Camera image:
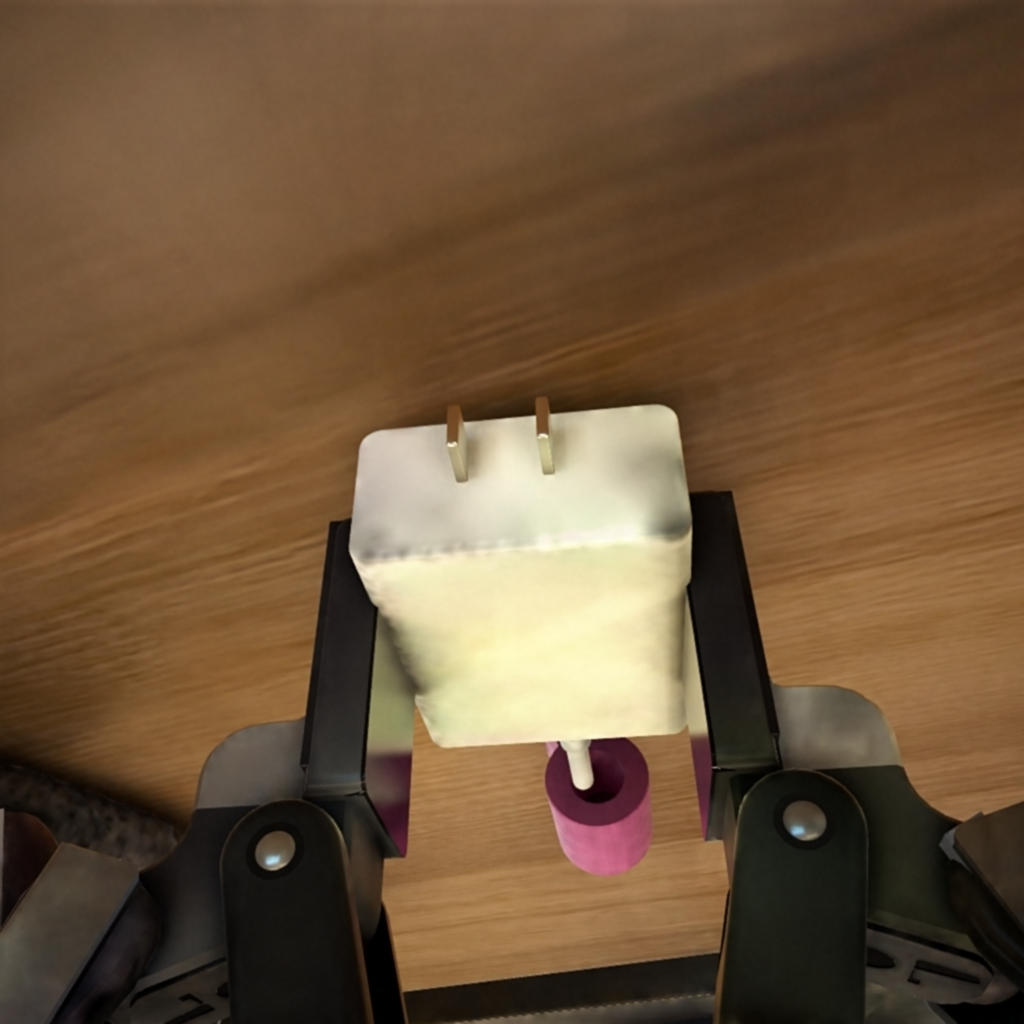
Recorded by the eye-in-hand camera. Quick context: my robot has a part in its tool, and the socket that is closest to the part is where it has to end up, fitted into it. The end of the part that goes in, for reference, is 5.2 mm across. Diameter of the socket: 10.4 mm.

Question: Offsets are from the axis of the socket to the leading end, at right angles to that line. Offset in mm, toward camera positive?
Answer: 2 mm

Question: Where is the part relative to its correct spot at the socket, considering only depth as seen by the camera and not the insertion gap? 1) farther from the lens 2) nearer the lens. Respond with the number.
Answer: 2

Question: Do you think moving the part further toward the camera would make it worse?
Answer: Yes

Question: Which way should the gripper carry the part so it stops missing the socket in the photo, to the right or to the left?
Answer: It should carry it to the right.

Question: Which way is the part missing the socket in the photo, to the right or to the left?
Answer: It's missing it to the left.

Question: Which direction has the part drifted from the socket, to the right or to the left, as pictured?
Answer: It has drifted to the left.
